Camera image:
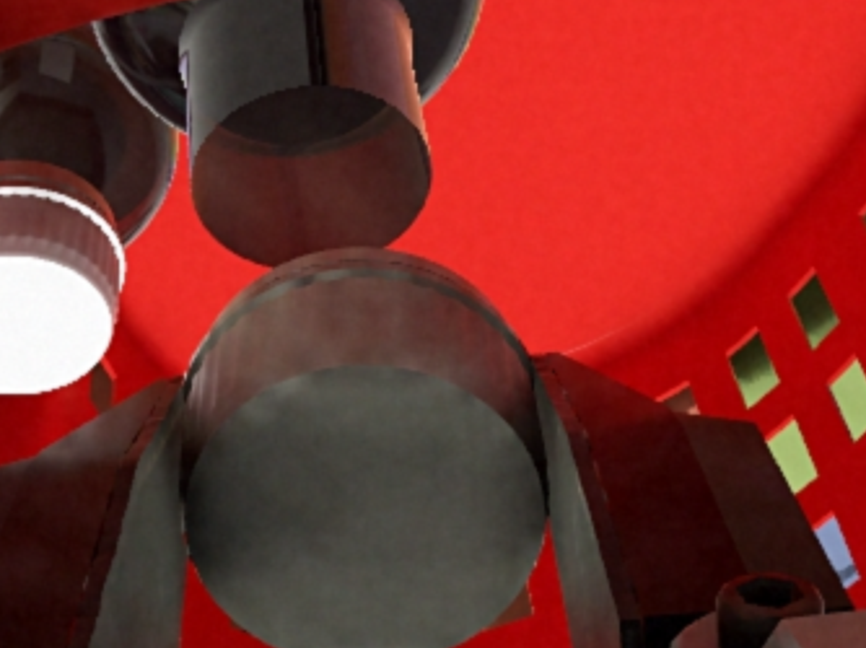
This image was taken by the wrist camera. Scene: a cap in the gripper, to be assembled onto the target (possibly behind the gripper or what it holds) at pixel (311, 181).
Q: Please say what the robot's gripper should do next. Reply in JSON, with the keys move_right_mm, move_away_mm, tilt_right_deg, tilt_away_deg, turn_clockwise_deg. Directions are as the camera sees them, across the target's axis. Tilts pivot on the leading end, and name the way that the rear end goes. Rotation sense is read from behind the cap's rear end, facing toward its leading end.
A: {"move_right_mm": -1.7, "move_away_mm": -8.4, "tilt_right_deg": 3, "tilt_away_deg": 16, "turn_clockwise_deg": 0}
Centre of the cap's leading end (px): (359, 395)
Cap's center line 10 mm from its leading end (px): (362, 459)
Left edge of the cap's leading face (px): (192, 412)
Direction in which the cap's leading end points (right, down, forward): [0.01, -0.40, 0.92]
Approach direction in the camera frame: [-0.07, -0.63, 0.77]
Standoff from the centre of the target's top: 18.7 mm
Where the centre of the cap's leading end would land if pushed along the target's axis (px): (339, 248)
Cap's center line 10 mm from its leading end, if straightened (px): (372, 485)
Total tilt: 16°
